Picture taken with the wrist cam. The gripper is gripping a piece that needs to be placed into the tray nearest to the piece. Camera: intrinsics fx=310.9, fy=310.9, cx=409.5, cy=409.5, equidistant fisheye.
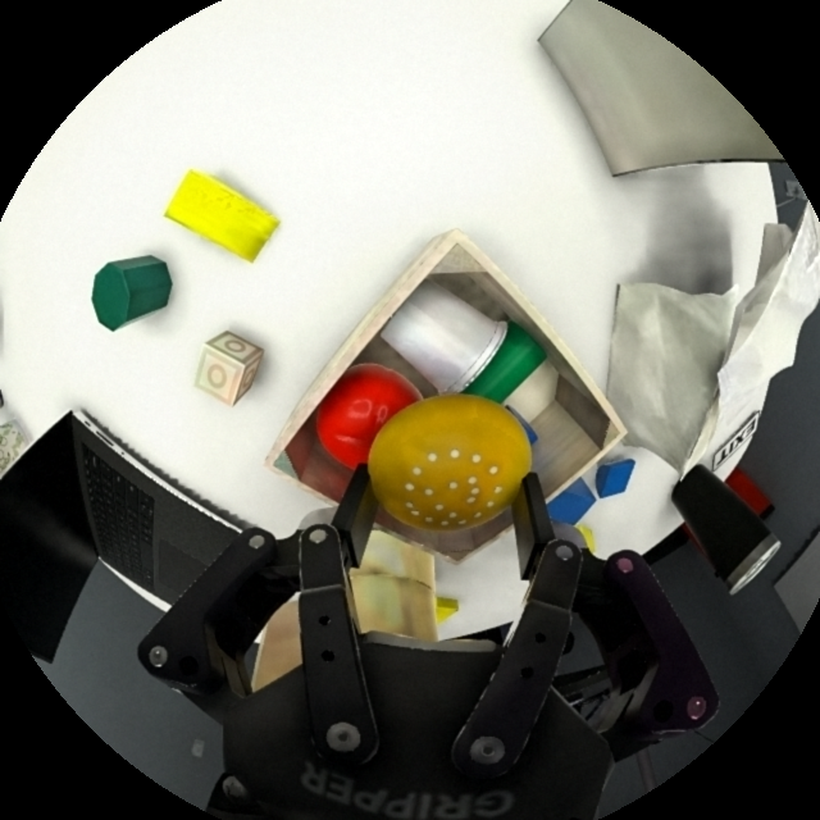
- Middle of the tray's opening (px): (460, 452)
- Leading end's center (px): (449, 460)
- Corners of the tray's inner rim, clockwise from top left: (456, 240), (620, 433), (456, 562), (273, 464)
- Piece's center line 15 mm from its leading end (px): (454, 486)
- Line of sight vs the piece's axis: 43 degrees
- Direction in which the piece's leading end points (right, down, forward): [-0.03, -0.54, 0.84]
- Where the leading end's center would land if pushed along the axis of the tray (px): (446, 450)
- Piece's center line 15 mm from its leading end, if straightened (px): (454, 484)
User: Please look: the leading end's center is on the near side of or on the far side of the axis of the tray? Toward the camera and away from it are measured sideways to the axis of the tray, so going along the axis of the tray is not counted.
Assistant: Near side
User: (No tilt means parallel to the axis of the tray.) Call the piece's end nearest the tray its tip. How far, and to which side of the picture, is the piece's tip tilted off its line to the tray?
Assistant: 2° to the right
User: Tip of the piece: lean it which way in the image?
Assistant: Left
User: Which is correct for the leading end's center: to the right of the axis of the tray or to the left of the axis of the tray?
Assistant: Left
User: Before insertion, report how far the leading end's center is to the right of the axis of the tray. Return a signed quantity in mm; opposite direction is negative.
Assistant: -5
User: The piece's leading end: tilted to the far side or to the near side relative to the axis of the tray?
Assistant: Near side
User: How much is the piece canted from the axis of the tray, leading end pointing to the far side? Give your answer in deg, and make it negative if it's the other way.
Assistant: -4
